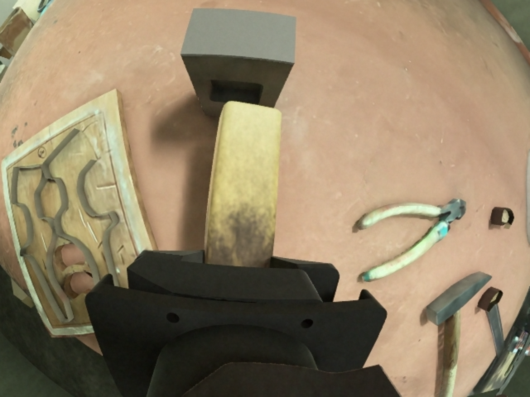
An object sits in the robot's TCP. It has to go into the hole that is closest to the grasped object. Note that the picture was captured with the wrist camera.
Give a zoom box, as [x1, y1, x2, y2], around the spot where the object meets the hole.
[110, 40, 420, 350]
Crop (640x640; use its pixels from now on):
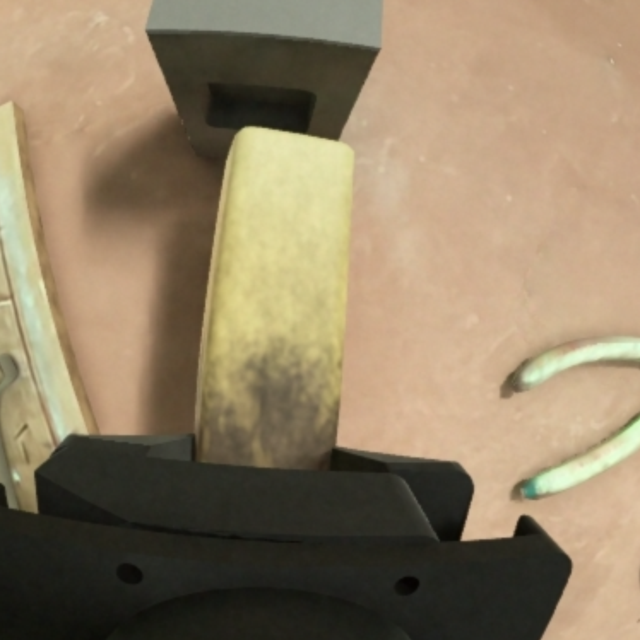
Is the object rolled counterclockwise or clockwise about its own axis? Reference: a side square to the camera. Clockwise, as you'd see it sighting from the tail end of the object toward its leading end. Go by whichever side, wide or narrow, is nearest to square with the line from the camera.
Clockwise
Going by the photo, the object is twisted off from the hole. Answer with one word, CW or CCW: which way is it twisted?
CW
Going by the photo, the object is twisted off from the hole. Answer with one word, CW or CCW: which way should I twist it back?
CCW
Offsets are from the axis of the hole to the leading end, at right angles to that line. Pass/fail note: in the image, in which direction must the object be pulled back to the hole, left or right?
Left
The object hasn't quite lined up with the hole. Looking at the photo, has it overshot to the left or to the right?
It has overshot to the right.
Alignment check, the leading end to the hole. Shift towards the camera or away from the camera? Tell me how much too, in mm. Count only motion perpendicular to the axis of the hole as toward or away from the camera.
2.2 mm away
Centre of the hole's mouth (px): (256, 110)
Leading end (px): (286, 151)
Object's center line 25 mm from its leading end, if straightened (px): (279, 224)
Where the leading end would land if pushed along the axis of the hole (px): (290, 111)
